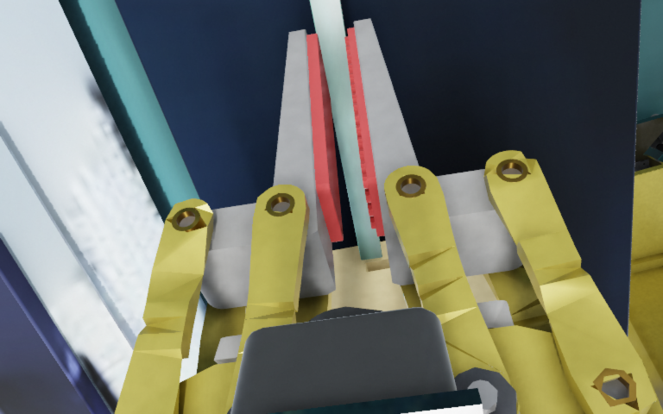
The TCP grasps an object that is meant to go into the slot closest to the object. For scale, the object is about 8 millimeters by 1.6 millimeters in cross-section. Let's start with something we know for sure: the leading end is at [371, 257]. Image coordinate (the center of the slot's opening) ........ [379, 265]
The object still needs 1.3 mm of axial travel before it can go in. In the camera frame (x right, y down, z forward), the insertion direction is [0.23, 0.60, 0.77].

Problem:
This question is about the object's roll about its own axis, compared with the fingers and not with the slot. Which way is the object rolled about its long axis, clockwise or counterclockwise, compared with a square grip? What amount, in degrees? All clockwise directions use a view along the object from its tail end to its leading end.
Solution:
0°
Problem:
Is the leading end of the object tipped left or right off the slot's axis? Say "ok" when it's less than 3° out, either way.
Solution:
Left
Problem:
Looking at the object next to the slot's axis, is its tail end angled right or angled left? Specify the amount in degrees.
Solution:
Right, 6°
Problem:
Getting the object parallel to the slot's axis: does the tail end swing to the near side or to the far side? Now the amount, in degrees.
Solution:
Near side, 11°
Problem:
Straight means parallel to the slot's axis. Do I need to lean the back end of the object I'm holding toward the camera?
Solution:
Yes.
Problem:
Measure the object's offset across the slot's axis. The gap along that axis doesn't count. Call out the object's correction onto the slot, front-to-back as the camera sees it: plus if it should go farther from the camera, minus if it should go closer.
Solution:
-3.4 mm
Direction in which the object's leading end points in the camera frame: [0.17, 0.76, 0.63]
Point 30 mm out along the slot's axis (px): [364, 217]
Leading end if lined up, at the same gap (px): [379, 263]
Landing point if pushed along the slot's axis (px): [372, 259]
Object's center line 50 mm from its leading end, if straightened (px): [342, 170]
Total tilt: 13°
